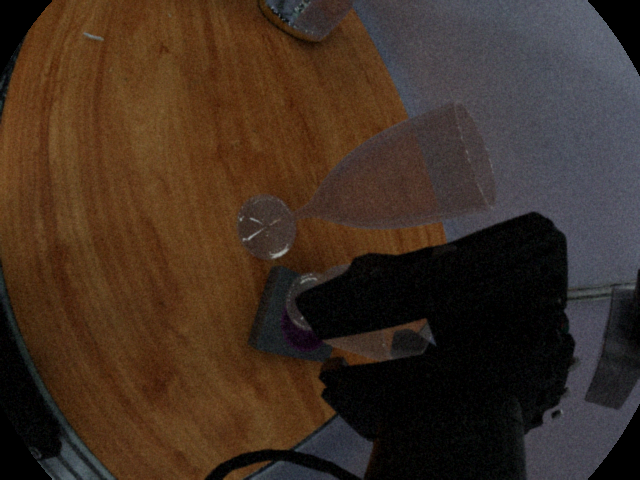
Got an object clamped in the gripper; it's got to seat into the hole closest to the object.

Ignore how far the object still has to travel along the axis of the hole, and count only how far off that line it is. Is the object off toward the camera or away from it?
toward

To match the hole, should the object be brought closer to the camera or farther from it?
Farther

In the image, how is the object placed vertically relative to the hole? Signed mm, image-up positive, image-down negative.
+19.5 mm

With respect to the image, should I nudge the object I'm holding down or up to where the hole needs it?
down

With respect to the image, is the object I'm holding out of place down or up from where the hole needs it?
up
